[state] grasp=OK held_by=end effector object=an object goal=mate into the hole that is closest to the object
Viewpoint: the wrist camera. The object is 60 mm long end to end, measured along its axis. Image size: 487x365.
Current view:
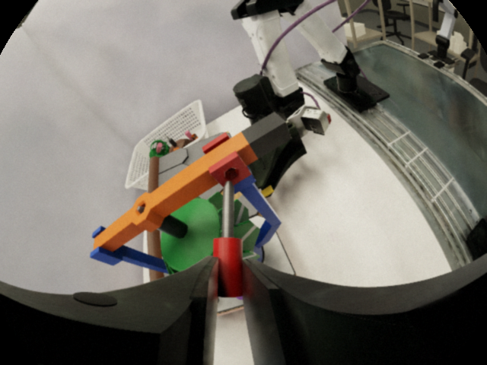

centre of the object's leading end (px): [228, 182]
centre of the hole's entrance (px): [231, 174]
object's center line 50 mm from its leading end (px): [227, 275]
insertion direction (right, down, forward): [-0.33, -0.69, 0.64]
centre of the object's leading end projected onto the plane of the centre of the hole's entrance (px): [227, 178]
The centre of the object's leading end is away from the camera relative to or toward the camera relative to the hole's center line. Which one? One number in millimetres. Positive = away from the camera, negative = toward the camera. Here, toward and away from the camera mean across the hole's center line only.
+2
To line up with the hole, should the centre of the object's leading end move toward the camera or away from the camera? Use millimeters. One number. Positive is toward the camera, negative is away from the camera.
+2
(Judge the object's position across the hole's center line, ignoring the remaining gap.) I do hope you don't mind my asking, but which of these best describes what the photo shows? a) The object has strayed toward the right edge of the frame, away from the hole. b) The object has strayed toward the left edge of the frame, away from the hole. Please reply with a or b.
b
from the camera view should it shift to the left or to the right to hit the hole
to the right
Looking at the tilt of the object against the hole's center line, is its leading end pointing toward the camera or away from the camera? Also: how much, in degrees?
toward, 13°
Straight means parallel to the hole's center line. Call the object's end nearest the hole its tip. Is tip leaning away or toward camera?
toward
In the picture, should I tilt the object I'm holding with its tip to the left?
Yes
